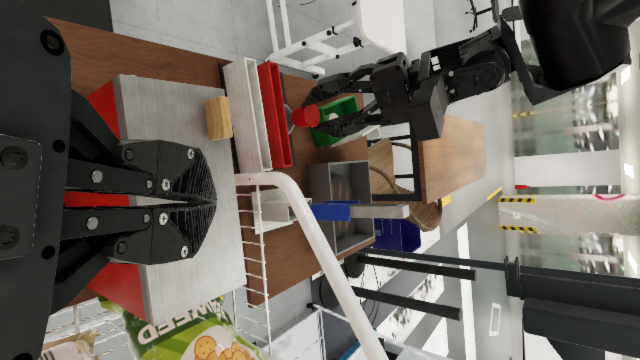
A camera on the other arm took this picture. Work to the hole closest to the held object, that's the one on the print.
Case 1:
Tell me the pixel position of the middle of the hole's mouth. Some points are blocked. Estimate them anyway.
(284, 119)
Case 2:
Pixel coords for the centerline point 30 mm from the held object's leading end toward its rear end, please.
(310, 115)
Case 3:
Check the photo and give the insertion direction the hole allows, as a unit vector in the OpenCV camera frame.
[-0.78, 0.04, 0.62]
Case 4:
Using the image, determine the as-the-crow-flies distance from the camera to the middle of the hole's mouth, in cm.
55.9 cm
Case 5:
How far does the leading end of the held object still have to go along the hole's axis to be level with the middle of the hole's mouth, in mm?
30.8 mm
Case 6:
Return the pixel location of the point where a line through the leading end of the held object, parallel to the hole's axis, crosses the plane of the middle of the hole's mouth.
(285, 120)
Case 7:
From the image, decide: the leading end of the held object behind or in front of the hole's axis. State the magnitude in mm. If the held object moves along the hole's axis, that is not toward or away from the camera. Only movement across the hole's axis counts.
Can't tell exactly from this view: probably between 2.0 mm in front and 9.0 mm behind. A closer look or another angle would help.
